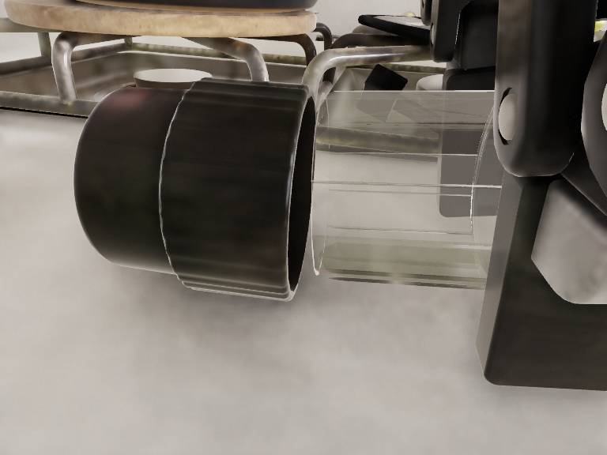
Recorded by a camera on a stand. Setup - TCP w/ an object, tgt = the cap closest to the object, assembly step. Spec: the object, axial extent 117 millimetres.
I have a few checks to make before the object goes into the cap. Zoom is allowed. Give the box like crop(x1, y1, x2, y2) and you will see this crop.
crop(200, 0, 570, 370)
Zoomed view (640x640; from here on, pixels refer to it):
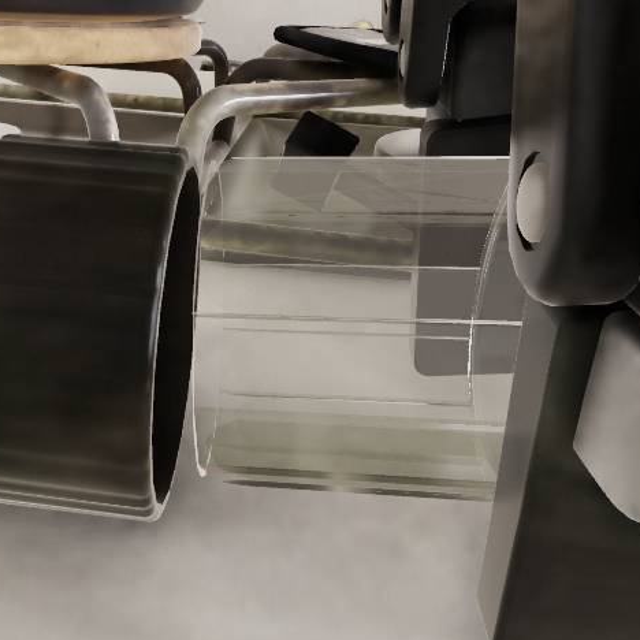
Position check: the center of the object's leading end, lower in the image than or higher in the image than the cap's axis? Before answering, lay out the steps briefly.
Leading end at x=210, y=322, cap at x=179, y=339
Gap along the axis ≈ 3.5 mm
Pushed straight in, it lands at x=180, y=319
Its miss has a component of 19.3 px up in the image
Scale that way ≈ 8.47 px/mm
Offset = 19.3 / 8.47 = 2.3 mm
Answer: higher
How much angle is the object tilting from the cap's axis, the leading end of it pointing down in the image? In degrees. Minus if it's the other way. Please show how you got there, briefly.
Leading end at x=210, y=322
30 mm back along its center line: x=478, y=331
If it were straight, that would be at x=473, y=347
The difference has a component of 16.1 px up in the image
At about 8.98 px/mm, that's 16.1 / 8.98 = 1.8 mm
Its tail end leans asin(1.8 / 30) = 3° that way, so its leading end points down in the image
Answer: +3
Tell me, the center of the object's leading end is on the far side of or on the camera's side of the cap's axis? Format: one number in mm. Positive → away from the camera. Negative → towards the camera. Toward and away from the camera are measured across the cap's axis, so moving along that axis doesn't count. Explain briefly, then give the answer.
Leading end at x=210, y=322, cap at x=179, y=339
Gap along the axis ≈ 3.5 mm
Pushed straight in, it lands at x=180, y=319
Its miss has a component of 0.6 px towards the camera
Scale that way ≈ 0.86 px/mm
Offset = 0.6 / 0.86 = 0.7 mm
Answer: -0.7
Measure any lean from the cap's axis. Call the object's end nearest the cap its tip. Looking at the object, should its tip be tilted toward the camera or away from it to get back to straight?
toward
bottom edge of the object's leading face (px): x=203, y=477
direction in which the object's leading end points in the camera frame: [-0.99, -0.05, 0.13]
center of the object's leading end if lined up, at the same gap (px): x=208, y=342
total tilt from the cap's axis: 4°
